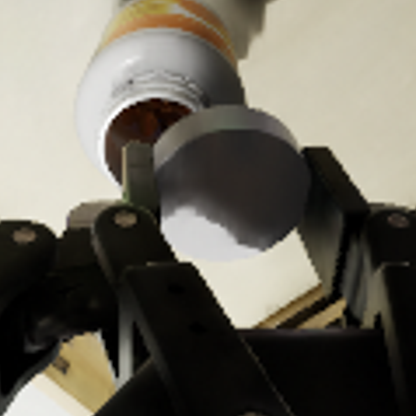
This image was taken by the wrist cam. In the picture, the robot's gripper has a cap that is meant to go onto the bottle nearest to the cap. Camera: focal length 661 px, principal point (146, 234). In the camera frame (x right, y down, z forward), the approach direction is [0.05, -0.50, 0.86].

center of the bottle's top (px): (157, 150)
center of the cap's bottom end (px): (223, 175)
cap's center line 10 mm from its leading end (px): (228, 198)
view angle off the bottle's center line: 23°
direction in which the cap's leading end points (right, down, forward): [-0.04, -0.62, 0.78]

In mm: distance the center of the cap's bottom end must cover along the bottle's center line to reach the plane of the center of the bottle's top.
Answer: Can't tell exactly from this far: probably 9 to 30 mm. A closer look would help.
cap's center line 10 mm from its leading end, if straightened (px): (225, 192)
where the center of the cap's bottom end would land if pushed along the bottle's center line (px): (219, 142)

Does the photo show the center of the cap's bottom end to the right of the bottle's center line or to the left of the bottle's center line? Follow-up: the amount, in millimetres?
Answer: 18.1 mm right

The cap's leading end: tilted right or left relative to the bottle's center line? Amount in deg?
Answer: 5° left

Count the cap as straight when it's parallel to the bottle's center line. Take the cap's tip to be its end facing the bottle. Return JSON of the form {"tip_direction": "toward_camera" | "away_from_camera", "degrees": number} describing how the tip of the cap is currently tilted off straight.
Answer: {"tip_direction": "toward_camera", "degrees": 9}

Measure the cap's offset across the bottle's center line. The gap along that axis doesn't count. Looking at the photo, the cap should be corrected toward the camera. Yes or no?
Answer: No

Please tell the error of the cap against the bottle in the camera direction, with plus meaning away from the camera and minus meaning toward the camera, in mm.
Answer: -2.4 mm
